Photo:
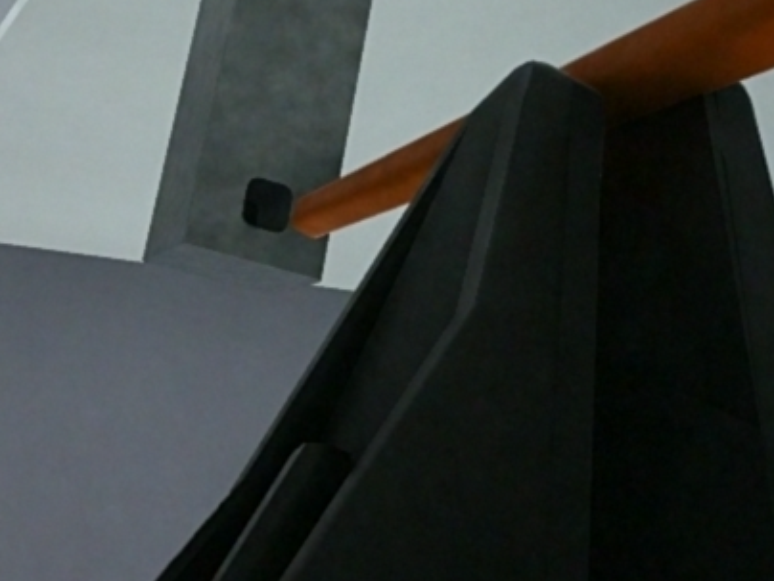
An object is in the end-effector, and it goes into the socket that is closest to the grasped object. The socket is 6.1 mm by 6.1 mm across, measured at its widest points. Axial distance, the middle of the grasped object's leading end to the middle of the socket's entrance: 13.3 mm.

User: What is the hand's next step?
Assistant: Turn the object 14° anticlockwise, as seen from its tail end. Move the object 3.2 mm toward the top of the picture and 2.1 mm away from the viewer. Then guide it straight in.

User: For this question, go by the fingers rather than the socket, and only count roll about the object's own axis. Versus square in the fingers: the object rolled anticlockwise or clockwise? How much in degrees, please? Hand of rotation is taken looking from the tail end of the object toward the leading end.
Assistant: 4° clockwise
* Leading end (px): (307, 218)
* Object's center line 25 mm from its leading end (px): (412, 172)
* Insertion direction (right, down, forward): [-0.44, 0.26, 0.86]
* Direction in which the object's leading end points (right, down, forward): [-0.44, 0.28, 0.85]
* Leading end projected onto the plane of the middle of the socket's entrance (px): (262, 235)
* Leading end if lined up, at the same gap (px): (312, 185)
